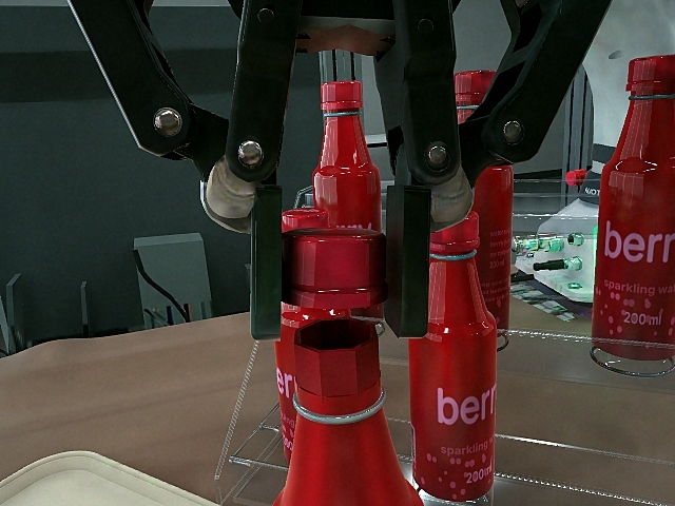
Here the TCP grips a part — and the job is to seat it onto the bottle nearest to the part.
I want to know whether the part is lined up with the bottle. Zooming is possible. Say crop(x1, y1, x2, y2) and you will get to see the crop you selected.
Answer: crop(240, 210, 410, 380)
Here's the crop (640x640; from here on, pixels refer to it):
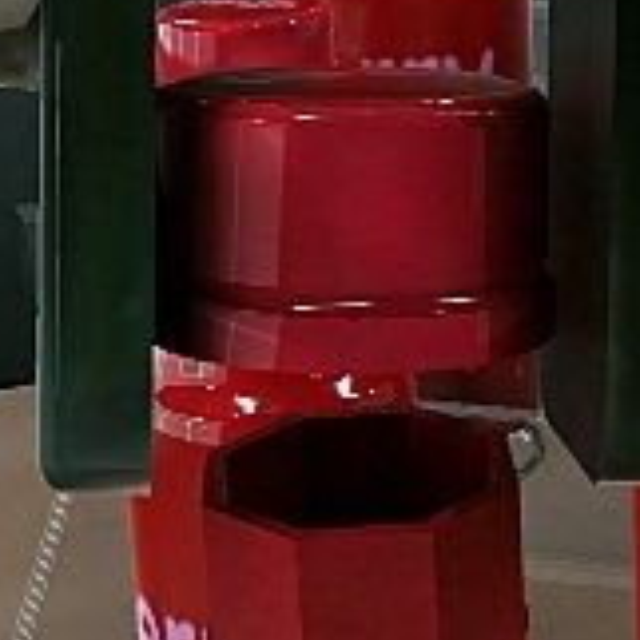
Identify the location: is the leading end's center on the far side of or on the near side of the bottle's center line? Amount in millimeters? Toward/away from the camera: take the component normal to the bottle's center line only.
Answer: near side, 0.5 mm
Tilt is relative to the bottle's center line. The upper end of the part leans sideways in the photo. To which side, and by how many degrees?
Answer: Right, 4°
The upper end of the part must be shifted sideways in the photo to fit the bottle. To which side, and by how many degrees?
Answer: Left, 4°
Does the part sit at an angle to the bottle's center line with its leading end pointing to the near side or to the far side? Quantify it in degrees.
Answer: near side, 8°
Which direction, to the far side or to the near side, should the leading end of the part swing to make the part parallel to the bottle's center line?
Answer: far side
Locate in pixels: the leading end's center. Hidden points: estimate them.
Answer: (347, 326)
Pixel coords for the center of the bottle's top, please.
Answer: (358, 467)
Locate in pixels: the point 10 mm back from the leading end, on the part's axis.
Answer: (348, 186)
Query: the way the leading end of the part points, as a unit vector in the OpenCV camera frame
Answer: [-0.01, 0.99, 0.12]
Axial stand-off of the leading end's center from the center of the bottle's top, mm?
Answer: 11.0 mm
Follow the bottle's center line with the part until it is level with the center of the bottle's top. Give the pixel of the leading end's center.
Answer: (357, 470)
